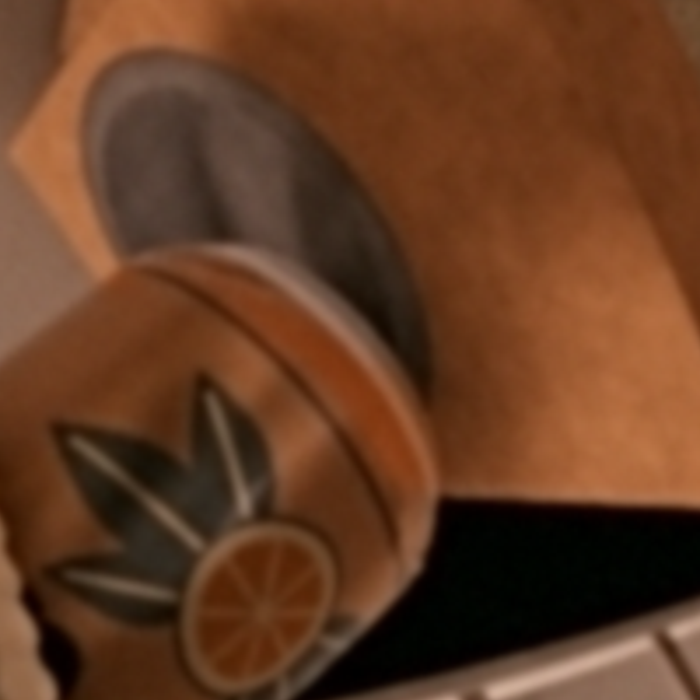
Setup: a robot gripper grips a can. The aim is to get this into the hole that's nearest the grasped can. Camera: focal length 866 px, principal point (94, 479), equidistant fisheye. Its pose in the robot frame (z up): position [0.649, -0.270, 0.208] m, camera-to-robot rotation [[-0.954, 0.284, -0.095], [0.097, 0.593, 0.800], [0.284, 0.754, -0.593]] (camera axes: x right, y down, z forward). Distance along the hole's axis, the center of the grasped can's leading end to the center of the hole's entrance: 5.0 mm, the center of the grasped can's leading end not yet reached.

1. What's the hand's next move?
Tilt the can's rear end 4 degrees nearer to the camera, pivoting on its leading end. Move the can 22 mm toward the top of the picture and 6 mm further from the camera. Then guide it straight in.
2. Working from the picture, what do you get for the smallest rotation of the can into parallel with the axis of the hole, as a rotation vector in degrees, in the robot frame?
[2, -2, -4]
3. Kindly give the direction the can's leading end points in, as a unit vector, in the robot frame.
[-0.92, -0.16, -0.35]
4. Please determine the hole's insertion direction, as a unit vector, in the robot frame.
[-0.92, -0.09, -0.38]
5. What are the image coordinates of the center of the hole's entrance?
(234, 270)
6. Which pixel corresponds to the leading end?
(312, 384)
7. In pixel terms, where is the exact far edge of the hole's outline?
(177, 331)
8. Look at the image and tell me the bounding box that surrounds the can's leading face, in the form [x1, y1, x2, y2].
[197, 240, 443, 515]
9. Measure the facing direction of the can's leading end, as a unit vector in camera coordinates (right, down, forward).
[0.76, -0.63, 0.17]
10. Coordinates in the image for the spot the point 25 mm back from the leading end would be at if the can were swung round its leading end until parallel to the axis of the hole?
(199, 481)
